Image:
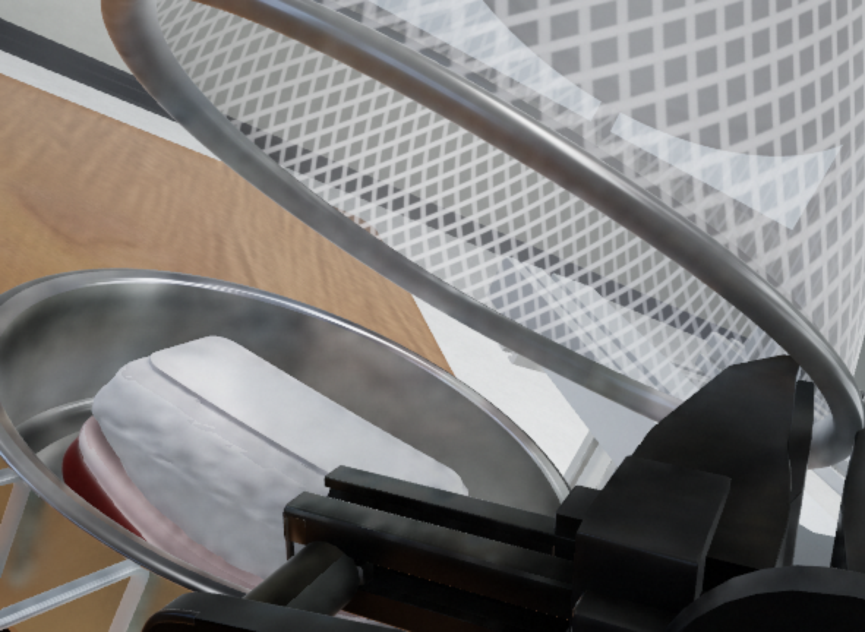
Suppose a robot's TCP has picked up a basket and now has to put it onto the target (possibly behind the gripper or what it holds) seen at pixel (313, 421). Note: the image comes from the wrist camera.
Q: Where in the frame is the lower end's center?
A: (476, 282)

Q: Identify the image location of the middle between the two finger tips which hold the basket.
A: (829, 457)

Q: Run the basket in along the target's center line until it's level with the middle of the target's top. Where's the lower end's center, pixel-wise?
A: (382, 466)

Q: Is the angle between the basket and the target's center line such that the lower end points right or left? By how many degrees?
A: Left, 5°

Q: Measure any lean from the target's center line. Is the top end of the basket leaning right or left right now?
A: Right

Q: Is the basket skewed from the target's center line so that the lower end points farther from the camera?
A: No

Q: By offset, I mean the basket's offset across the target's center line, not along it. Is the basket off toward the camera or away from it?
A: toward

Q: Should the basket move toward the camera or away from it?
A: away

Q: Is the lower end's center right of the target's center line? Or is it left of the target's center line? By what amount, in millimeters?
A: Right, 12.4 mm
